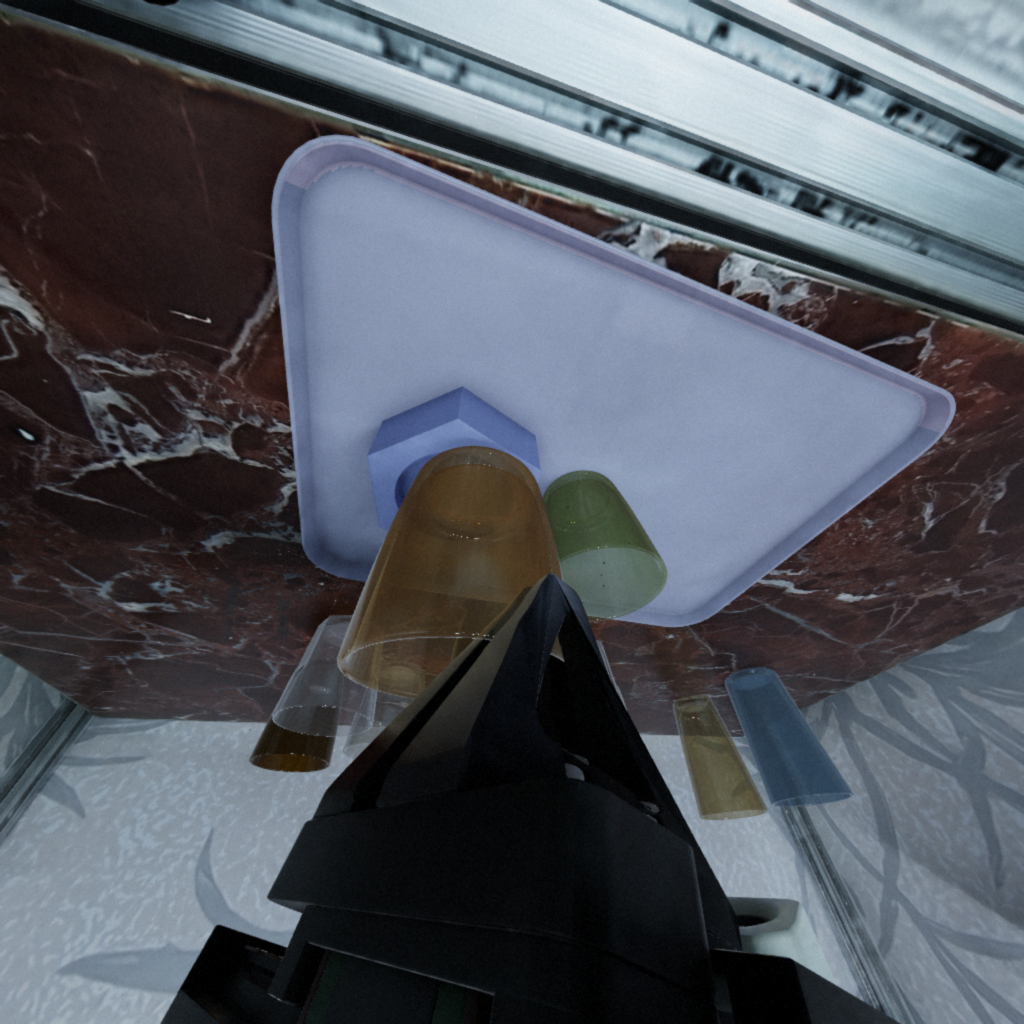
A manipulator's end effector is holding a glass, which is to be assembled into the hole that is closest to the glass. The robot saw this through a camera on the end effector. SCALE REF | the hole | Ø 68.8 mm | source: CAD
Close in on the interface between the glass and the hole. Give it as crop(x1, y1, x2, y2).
crop(280, 280, 740, 740)
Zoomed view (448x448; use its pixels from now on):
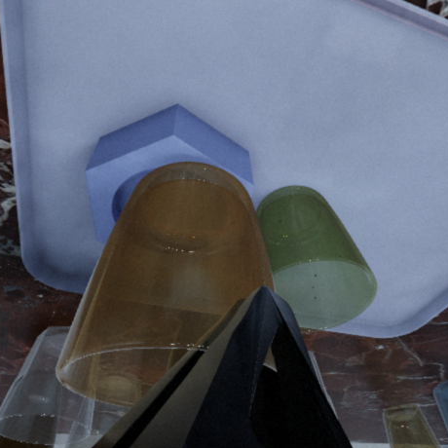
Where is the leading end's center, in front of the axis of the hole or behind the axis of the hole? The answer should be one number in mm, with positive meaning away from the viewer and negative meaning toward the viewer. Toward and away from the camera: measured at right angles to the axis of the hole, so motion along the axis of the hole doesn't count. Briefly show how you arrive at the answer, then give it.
Leading end at (193, 203), hole at (170, 215)
Gap along the axis ≈ 15.0 mm
Pushed straight in, it lands at (193, 186)
Its miss has a component of 31.4 px toward the viewer
Scale that way ≈ 1.33 px/mm
Offset = 31.4 / 1.33 = 23.6 mm
Answer: -23.6
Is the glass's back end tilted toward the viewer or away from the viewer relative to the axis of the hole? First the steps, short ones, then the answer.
If it were straight, the glass would be seen about 40° from end-on
It's seen about 47° from end-on
Its back end leans 47 - 40 = 7° away from the viewer, so its leading end points toward the viewer
Answer: Away
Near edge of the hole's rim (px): (173, 167)
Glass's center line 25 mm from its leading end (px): (189, 240)
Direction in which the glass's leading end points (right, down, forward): [0.01, -0.77, 0.64]
